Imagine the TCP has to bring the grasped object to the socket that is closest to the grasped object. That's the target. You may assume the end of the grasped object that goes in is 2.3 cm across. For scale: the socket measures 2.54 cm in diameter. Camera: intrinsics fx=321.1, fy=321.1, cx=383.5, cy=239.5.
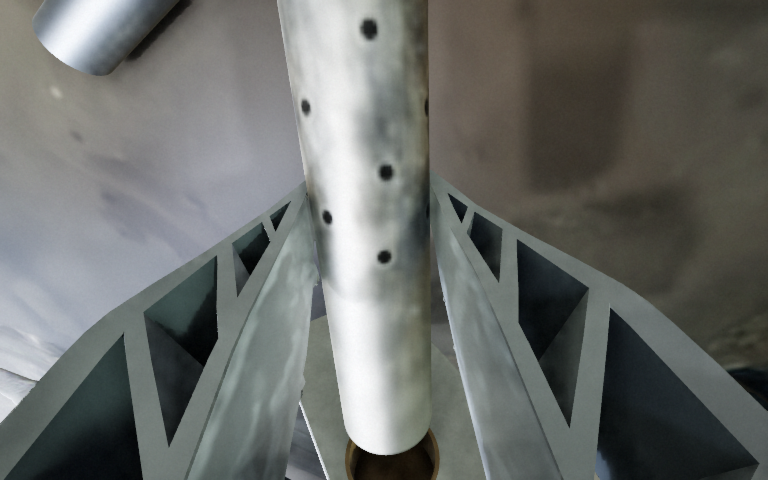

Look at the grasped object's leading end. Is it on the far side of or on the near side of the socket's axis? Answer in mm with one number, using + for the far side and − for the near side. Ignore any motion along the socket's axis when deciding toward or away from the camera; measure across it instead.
0
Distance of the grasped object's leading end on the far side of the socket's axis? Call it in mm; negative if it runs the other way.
0
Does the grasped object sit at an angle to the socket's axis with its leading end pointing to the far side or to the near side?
near side
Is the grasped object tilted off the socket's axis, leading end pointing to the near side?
yes
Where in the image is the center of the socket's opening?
[391, 453]
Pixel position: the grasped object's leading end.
[387, 412]
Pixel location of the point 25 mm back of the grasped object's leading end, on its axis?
[381, 335]
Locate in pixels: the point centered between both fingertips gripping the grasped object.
[372, 205]
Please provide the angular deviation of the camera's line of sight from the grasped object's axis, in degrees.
39.1
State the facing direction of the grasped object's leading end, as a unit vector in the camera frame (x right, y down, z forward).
[0.06, 0.92, 0.39]
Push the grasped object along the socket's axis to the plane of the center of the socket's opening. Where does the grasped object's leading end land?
[391, 452]
